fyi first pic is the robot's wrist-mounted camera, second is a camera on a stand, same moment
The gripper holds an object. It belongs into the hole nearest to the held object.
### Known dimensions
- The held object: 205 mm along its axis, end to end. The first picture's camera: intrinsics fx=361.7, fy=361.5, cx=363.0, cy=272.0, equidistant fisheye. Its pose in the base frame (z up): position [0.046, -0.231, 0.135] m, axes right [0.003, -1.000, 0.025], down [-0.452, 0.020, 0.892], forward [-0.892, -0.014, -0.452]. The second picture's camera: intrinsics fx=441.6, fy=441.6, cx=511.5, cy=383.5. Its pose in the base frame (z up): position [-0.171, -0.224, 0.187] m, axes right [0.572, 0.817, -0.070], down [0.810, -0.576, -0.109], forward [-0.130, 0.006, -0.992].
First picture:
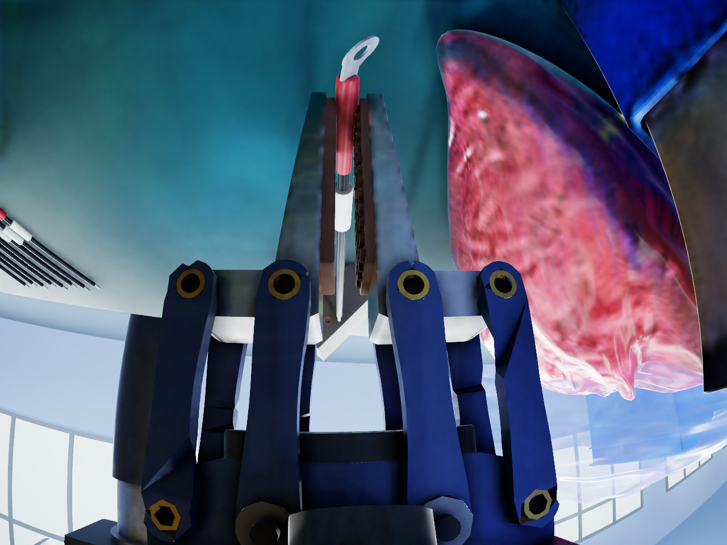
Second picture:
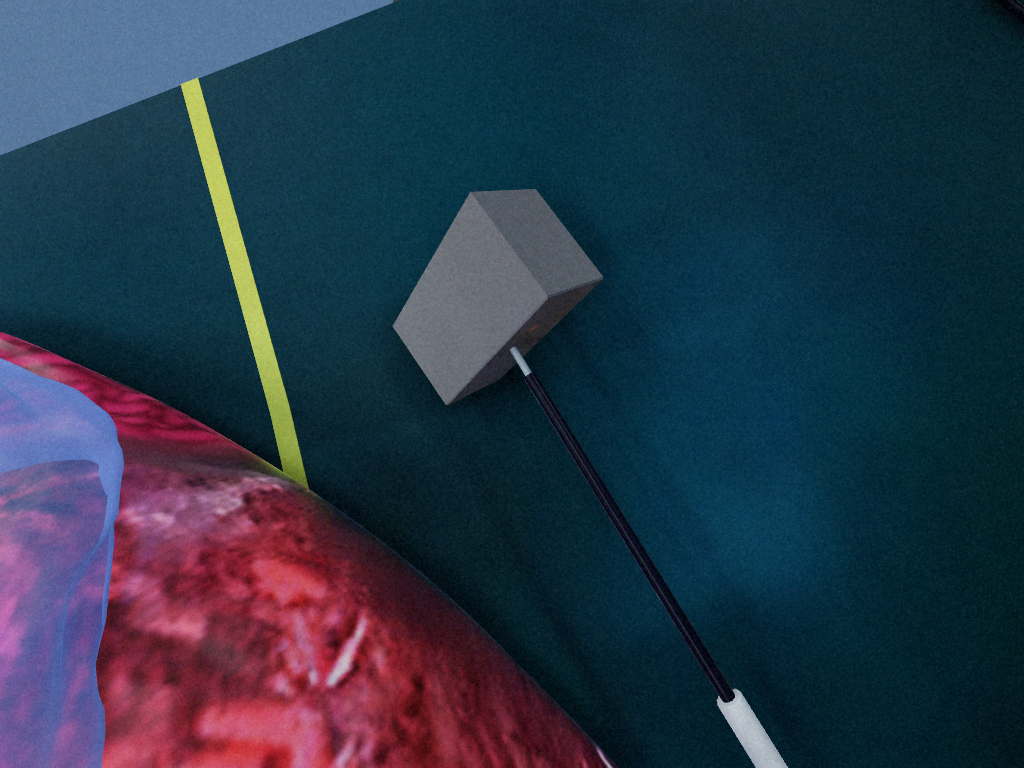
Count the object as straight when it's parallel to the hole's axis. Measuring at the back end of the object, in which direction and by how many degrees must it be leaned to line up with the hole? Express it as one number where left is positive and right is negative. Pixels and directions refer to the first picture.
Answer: +4°
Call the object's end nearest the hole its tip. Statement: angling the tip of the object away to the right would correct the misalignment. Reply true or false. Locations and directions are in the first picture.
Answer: true
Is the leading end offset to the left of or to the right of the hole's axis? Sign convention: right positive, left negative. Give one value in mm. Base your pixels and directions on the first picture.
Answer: 8
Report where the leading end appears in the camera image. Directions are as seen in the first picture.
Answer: [339, 320]
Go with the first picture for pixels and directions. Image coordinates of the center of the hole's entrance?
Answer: [327, 320]
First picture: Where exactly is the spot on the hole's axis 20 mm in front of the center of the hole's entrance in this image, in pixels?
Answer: [325, 310]
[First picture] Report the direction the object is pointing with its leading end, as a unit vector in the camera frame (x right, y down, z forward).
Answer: [-0.07, 0.45, 0.89]
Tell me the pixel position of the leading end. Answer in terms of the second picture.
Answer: [512, 348]
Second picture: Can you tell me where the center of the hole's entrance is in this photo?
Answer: [531, 329]
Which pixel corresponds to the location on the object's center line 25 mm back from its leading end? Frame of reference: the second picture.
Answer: [554, 415]
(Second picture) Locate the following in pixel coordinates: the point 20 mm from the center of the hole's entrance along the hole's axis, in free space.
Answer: [567, 379]
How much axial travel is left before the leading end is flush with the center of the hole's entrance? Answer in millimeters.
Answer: 2 mm
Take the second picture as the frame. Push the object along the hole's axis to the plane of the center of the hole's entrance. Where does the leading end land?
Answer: [509, 344]
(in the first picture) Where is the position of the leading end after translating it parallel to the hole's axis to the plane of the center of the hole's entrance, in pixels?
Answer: [339, 320]
